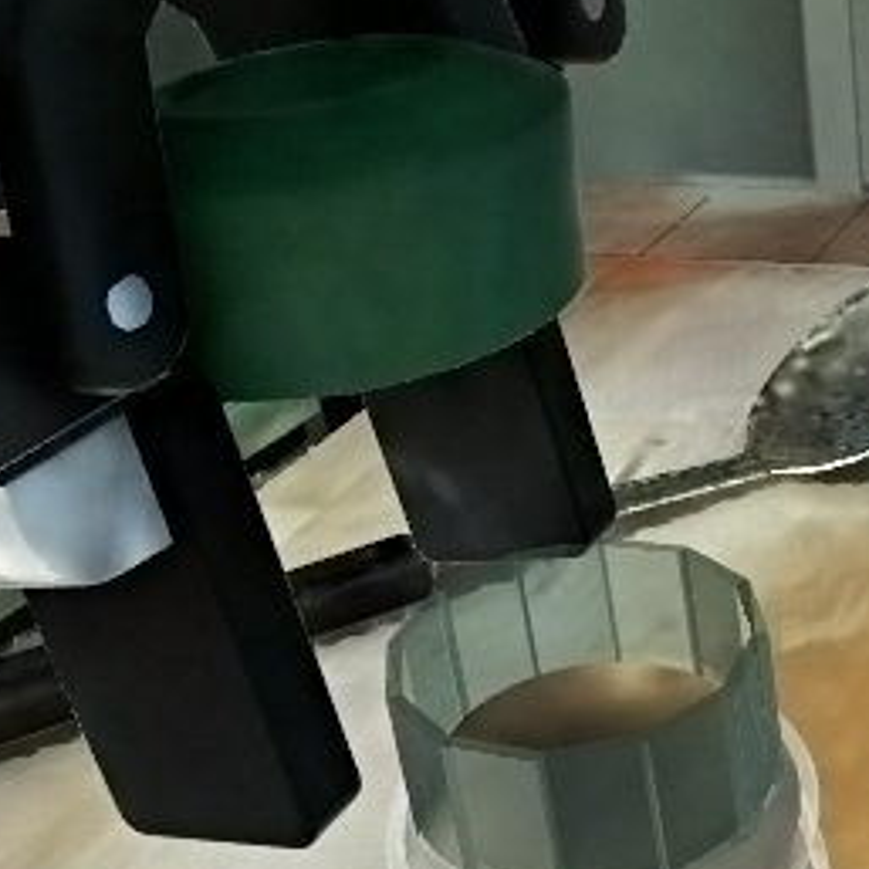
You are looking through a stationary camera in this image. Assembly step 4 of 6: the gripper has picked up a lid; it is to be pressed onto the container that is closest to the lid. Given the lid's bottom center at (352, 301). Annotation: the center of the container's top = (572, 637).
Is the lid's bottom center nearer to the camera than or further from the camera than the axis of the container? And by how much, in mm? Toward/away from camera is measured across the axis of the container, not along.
4.7 mm further

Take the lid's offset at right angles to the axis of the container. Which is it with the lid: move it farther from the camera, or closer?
Move it closer to the camera, 4.7 mm.

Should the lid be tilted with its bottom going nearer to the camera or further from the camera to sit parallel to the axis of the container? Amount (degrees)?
0°

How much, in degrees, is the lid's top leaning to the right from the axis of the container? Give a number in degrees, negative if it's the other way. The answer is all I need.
1
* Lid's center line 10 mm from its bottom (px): (330, 187)
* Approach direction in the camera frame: [0.15, 0.92, 0.37]
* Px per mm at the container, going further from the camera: 6.2
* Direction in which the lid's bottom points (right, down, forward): [0.14, 0.92, 0.37]
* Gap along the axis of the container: 33.5 mm
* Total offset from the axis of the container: 14.0 mm
